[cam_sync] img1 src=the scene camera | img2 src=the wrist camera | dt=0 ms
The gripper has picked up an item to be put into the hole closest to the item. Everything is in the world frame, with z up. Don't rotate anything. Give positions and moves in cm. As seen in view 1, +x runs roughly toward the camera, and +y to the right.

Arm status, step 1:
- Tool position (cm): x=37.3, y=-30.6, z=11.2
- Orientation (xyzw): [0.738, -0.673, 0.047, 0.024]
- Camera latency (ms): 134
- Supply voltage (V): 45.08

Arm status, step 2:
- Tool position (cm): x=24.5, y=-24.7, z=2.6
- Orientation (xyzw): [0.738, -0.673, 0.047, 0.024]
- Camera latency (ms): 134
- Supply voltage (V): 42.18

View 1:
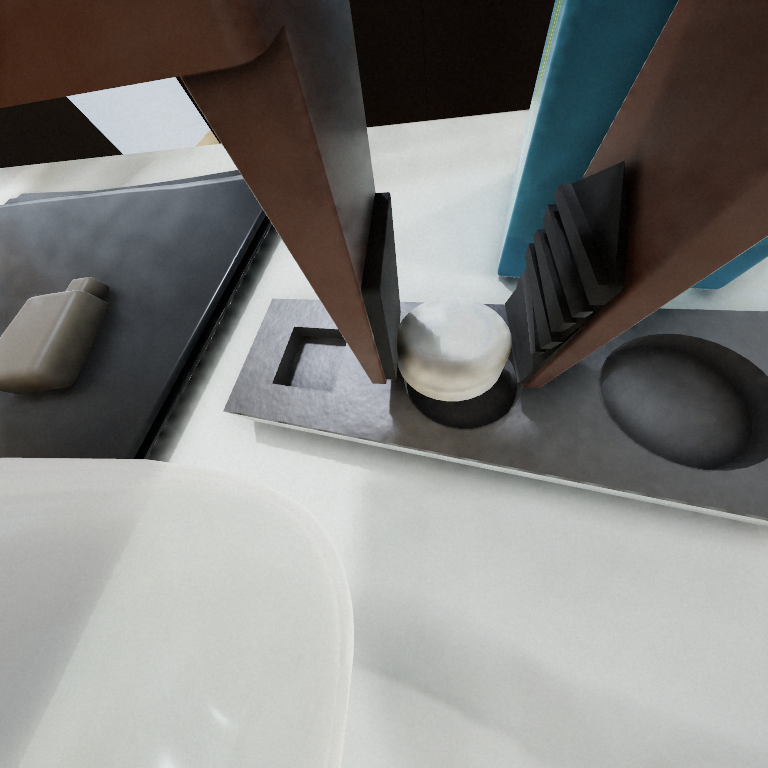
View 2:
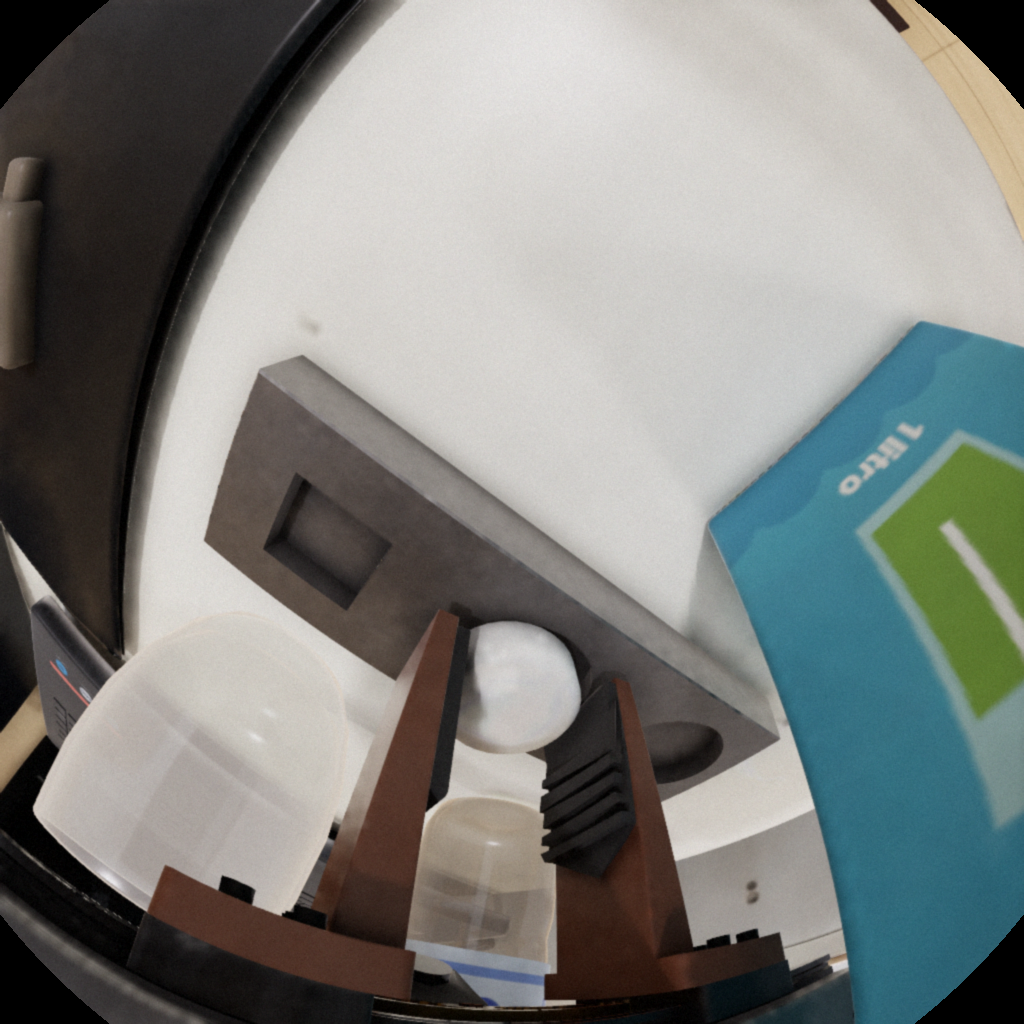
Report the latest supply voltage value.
42.18 V
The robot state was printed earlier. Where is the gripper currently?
x=24.5, y=-24.7, z=2.6
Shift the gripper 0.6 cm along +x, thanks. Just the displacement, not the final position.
x=0.6, y=0.0, z=0.0
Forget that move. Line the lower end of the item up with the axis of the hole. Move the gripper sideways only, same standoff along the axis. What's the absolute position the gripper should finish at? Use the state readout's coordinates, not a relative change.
x=24.8, y=-24.3, z=2.6
